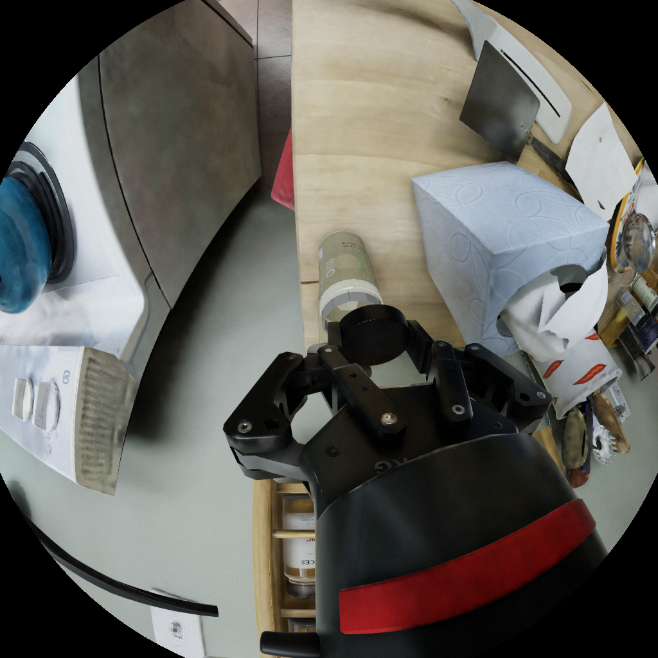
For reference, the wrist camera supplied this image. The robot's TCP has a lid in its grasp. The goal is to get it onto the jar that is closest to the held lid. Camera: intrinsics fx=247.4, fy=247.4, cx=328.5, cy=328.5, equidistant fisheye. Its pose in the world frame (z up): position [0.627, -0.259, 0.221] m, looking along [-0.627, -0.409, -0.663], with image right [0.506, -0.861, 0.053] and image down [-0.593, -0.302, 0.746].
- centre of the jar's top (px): (354,323)
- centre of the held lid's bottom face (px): (371,330)
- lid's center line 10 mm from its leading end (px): (374,341)
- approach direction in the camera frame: [-0.05, -0.75, 0.66]
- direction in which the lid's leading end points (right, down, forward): [-0.06, -0.73, 0.68]
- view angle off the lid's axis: 49.2 degrees
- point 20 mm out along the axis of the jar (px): (357,345)
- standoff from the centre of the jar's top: 5.8 mm
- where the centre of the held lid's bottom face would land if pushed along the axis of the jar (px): (370,324)
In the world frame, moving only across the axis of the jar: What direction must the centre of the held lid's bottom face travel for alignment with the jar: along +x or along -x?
-x
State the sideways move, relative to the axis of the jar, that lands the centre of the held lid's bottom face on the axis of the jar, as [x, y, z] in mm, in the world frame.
[-4.0, 11.5, 0.0]
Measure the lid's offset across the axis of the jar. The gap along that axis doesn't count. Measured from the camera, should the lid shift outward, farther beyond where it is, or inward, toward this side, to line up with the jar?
Inward
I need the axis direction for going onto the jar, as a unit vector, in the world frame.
[0.00, 0.00, -1.00]
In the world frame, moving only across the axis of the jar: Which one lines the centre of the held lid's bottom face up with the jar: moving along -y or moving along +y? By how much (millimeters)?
+y, 11.5 mm
